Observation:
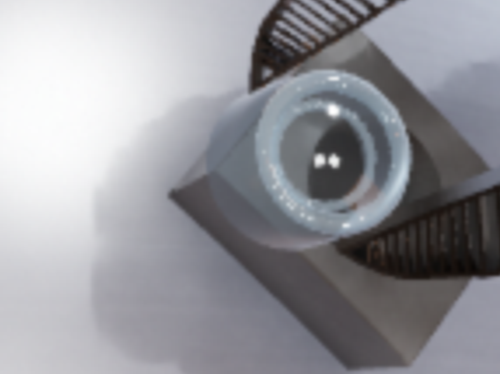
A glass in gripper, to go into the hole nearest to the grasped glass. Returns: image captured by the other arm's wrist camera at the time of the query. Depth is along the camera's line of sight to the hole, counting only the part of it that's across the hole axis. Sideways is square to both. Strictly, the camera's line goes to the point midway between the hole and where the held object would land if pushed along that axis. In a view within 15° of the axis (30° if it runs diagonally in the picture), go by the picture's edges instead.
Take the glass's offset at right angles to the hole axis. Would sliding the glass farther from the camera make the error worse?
No
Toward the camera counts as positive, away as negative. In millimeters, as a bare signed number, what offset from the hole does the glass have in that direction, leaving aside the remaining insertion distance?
35
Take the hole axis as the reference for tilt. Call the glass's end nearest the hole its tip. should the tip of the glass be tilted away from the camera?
no
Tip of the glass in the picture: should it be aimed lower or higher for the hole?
lower
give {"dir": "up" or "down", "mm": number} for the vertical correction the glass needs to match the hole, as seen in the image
{"dir": "down", "mm": 17}
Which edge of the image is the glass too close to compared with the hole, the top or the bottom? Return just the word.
top
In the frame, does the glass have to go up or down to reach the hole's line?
It has to go down in the frame.
